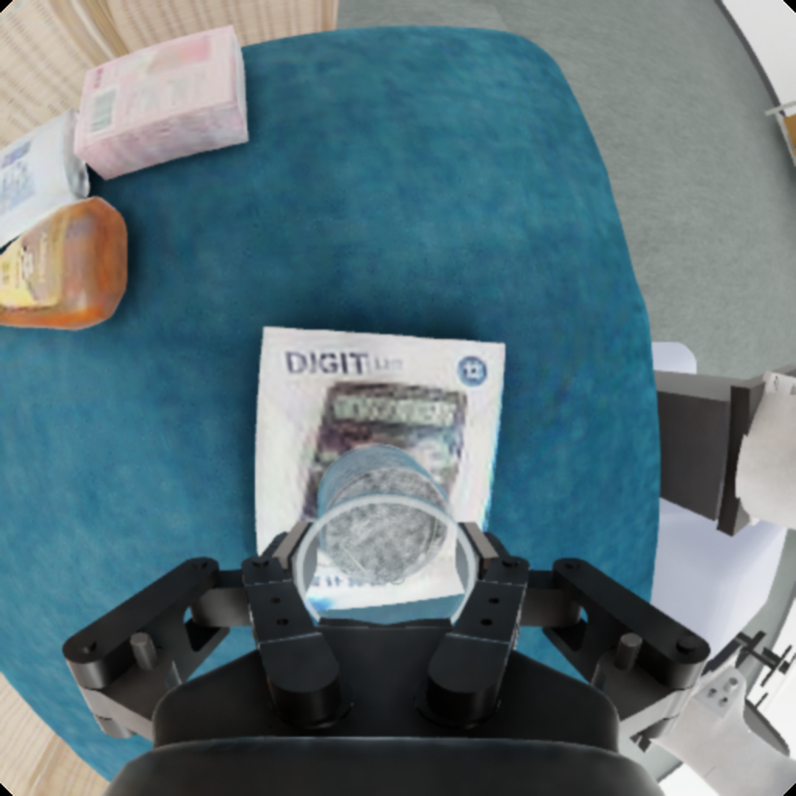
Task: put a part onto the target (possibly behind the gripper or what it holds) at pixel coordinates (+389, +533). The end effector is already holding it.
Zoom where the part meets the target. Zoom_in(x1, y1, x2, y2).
zoom_in(240, 400, 510, 670)
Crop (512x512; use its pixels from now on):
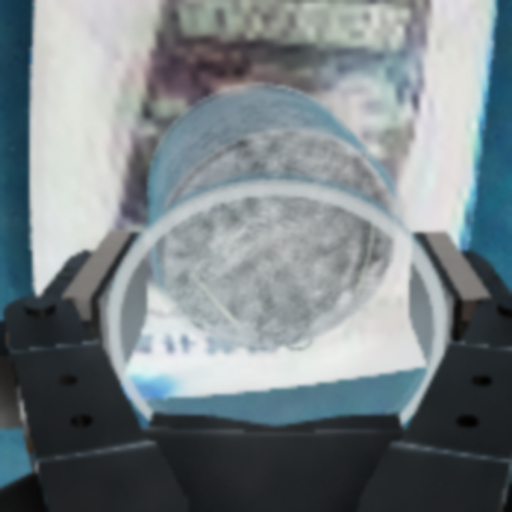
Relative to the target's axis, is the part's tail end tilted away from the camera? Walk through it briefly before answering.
Leading end at (276, 325)
10 mm back along its center line: (276, 351)
If it were straight, that would be at (287, 355)
The difference has a component of 7.0 px towards the camera
At about 4.64 px/mm, that's 7.0 / 4.64 = 1.5 mm
Its tail end leans asin(1.5 / 10) = 9° that way, so its leading end points away from the camera
Answer: No
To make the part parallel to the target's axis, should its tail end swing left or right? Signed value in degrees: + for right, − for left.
9
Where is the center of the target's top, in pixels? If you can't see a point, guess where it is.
(284, 253)
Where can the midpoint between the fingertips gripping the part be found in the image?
(277, 279)
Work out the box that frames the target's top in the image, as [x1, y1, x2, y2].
[151, 129, 409, 361]
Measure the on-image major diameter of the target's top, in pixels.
264
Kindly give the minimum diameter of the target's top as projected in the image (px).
228
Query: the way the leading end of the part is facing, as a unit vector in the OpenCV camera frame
[-0.02, -0.02, 1.00]
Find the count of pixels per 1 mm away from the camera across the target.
4.0
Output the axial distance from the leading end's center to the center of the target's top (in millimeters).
28.8
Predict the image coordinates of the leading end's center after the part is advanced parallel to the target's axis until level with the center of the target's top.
(252, 255)
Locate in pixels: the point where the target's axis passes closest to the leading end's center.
(314, 322)
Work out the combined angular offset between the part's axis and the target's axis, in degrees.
12
